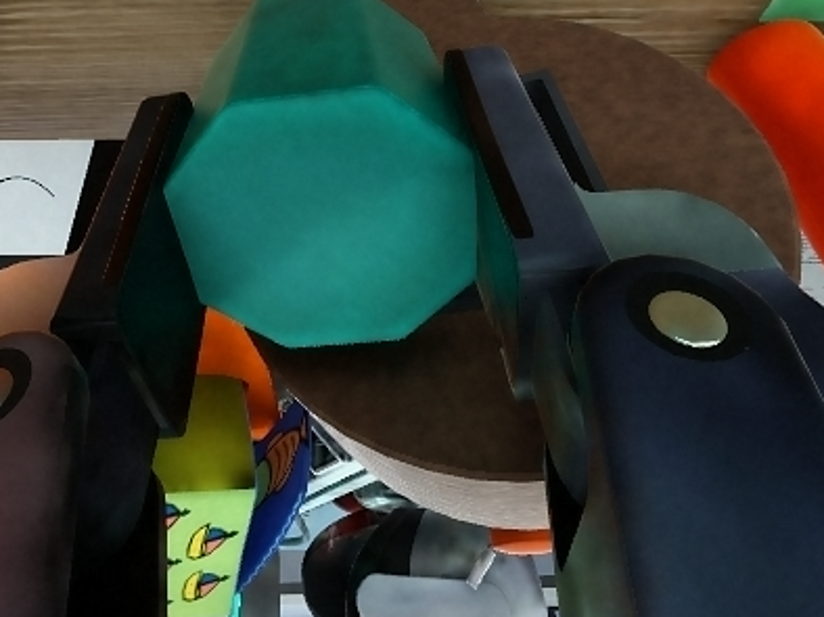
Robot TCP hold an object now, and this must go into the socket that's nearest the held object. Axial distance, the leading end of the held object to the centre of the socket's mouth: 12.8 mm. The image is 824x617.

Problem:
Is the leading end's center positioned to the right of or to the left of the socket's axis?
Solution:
Left

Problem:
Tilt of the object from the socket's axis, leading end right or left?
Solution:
Left

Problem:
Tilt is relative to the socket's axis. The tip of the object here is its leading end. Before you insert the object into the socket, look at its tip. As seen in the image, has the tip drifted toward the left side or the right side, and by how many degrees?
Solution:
The left side, 10 degrees

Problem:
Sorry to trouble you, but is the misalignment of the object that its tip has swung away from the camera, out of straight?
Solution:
No

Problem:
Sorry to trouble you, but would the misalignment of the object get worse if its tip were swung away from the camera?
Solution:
No

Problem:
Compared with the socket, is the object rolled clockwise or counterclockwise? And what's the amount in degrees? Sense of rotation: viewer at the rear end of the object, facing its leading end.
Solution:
1 degree counterclockwise

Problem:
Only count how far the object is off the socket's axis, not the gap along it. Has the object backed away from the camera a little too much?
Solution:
No

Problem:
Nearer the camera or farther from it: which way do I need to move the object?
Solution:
Farther from it.

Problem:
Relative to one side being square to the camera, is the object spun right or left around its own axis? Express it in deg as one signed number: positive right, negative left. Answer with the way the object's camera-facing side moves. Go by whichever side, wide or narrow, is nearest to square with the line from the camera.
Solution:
-3

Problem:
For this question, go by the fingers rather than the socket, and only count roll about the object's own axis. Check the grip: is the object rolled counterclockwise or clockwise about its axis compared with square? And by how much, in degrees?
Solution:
0 degrees

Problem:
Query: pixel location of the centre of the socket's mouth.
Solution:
(465, 183)

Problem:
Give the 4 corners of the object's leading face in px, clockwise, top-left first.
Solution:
(288, 180), (382, 170), (414, 340), (275, 350)

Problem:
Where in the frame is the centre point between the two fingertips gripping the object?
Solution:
(321, 135)

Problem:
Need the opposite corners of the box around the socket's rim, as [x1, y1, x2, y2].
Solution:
[348, 78, 632, 312]

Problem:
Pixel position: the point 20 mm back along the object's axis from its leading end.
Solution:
(323, 139)

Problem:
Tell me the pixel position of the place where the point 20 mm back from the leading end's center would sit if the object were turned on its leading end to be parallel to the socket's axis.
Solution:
(303, 172)

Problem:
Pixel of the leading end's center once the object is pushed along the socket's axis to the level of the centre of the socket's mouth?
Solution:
(355, 279)
